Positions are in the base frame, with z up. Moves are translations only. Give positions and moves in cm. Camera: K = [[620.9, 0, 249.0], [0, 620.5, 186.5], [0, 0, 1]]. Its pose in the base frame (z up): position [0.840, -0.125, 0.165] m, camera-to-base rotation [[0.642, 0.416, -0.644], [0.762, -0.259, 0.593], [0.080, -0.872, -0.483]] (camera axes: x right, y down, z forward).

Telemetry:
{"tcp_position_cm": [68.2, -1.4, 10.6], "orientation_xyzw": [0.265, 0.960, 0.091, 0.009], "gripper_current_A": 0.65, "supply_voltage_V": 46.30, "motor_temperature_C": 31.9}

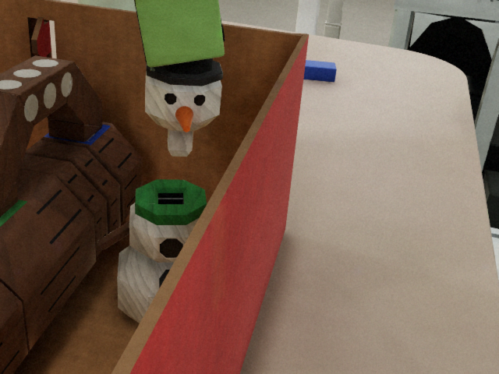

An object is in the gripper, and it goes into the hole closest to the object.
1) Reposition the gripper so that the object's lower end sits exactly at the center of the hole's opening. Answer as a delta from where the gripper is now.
[-0.1, -0.2, -1.7]

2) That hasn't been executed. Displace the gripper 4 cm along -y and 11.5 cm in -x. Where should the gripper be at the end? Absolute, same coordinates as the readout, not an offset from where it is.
[56.7, -5.4, 10.6]
